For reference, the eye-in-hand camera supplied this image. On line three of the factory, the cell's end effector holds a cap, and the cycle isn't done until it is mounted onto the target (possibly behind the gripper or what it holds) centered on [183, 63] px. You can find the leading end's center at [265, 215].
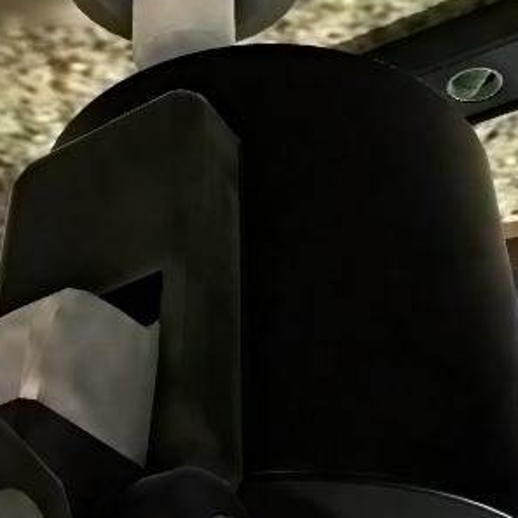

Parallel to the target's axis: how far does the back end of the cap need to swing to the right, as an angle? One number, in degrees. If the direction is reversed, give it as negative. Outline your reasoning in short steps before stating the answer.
Leading end at [265, 215]
30 mm back along its center line: [275, 446]
If it were straight, that would be at [275, 469]
The difference has a component of 1.0 px to the left
At about 10.01 px/mm, that's 1.0 / 10.01 = 0.1 mm
Its back end leans asin(0.1 / 30) = 0° that way
Final answer: 0
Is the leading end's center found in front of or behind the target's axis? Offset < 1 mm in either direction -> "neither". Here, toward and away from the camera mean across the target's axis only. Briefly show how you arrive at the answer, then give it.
Leading end at [265, 215], target at [183, 63]
Gap along the axis ≈ 16.6 mm
Pushed straight on, it lands at [261, 97]
Its miss has a component of 34.9 px away from the viewer
Scale that way ≈ 5.18 px/mm
Offset = 34.9 / 5.18 = 6.7 mm
Final answer: behind
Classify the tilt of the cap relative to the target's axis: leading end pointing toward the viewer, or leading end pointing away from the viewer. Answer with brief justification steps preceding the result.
If it were straight, the cap would be seen about 59° from end-on
It's seen about 49° from end-on
Its back end leans 59 - 49 = 10° toward the viewer, so its leading end points away from the viewer
Final answer: away
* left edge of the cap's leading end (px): [40, 218]
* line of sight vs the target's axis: 52°
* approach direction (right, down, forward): [-0.03, -0.88, 0.48]
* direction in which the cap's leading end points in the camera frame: [-0.03, -0.78, 0.63]
